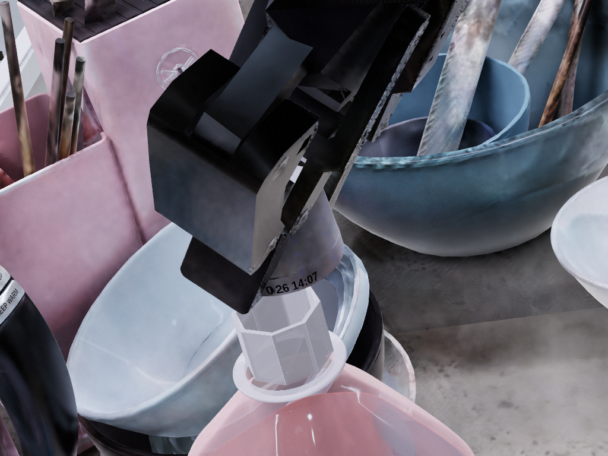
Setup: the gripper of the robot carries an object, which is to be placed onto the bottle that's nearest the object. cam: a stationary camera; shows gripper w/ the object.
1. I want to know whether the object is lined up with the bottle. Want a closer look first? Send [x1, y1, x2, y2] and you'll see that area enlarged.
[110, 140, 400, 430]
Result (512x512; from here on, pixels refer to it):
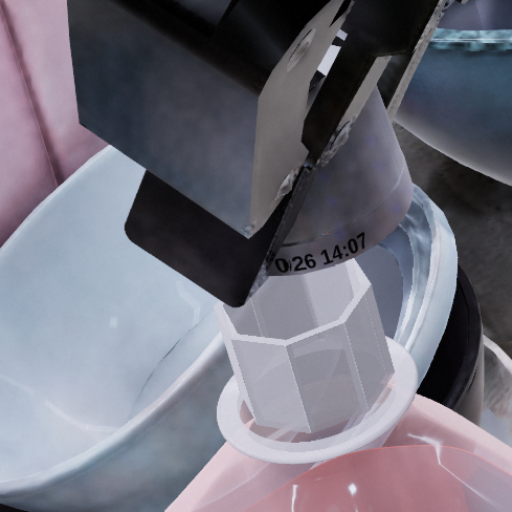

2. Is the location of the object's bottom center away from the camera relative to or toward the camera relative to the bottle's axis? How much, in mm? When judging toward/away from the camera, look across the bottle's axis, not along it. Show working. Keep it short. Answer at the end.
Bottom at (312, 214), bottle at (291, 295)
Gap along the axis ≈ 22.1 mm
Pushed straight on, it lands at (344, 329)
Its miss has a component of 47.2 px toward the camera
Scale that way ≈ 3.71 px/mm
Offset = 47.2 / 3.71 = 12.7 mm
Answer: toward, 12.7 mm

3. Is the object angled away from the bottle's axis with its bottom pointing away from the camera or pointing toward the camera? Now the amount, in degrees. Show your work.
Bottom at (312, 214)
10 mm back along its center line: (295, 160)
If it were straight, that would be at (297, 160)
The difference has a component of 0.6 px away from the camera
At about 3.59 px/mm, that's 0.6 / 3.59 = 0.2 mm
Its top leans asin(0.2 / 10) = 1° that way, so its bottom points toward the camera
Answer: toward, 1°

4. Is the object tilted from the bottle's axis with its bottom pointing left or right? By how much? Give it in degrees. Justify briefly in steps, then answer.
Bottom at (312, 214)
10 mm back along its center line: (295, 160)
If it were straight, that would be at (297, 160)
The difference has a component of 2.2 px left
At about 6.75 px/mm, that's 2.2 / 6.75 = 0.3 mm
Its top leans asin(0.3 / 10) = 2° that way, so its bottom points right
Answer: right, 2°
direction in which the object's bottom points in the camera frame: [0.25, 0.82, 0.52]
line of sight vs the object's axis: 58°
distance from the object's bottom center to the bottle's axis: 14.3 mm
